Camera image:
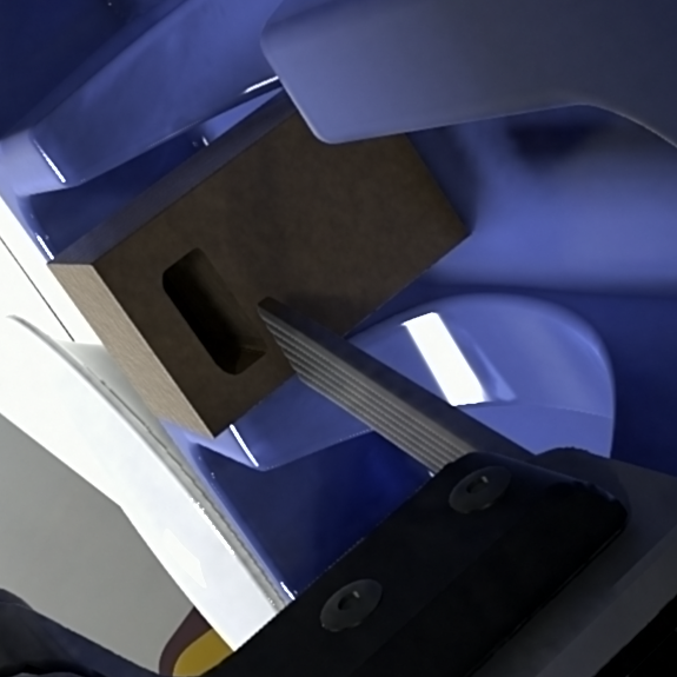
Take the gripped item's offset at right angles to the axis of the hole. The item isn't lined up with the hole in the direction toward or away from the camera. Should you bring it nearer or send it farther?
Nearer
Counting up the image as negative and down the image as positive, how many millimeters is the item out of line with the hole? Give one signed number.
+2.3 mm
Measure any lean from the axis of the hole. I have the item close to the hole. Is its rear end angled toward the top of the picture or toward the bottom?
Bottom
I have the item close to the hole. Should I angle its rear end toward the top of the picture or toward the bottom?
Top
